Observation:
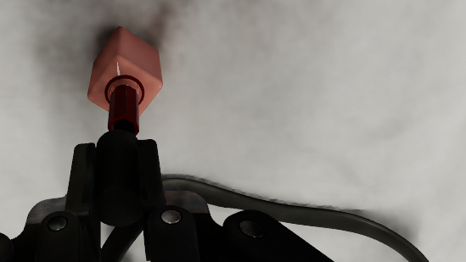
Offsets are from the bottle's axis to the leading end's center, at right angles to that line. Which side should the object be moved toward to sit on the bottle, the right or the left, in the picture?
right
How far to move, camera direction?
2.2 mm toward the camera.
